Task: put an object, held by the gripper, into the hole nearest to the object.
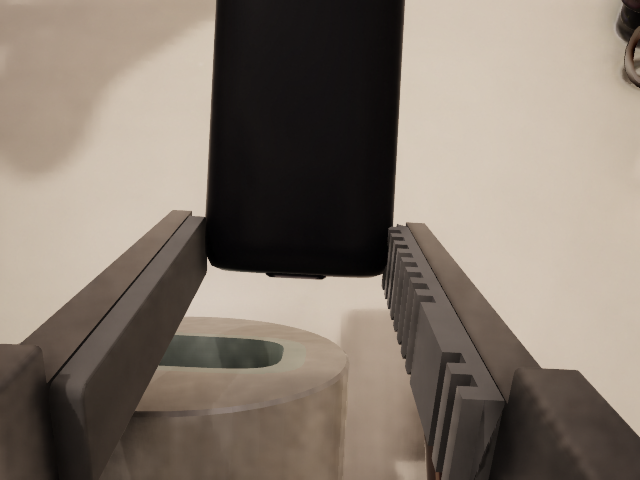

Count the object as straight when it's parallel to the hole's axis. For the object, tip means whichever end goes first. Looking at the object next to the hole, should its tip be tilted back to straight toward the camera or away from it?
Its tip should be tilted back away from the camera.
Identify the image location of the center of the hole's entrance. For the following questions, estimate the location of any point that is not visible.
(184, 349)
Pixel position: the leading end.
(297, 276)
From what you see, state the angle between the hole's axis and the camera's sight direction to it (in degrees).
75.0
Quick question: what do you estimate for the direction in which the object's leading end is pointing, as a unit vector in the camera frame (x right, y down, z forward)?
[-0.05, 1.00, 0.01]
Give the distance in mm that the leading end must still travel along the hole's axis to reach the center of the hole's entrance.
15.6 mm
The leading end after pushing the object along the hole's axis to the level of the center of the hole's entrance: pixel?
(293, 354)
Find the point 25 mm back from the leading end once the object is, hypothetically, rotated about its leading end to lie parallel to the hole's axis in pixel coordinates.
(303, 148)
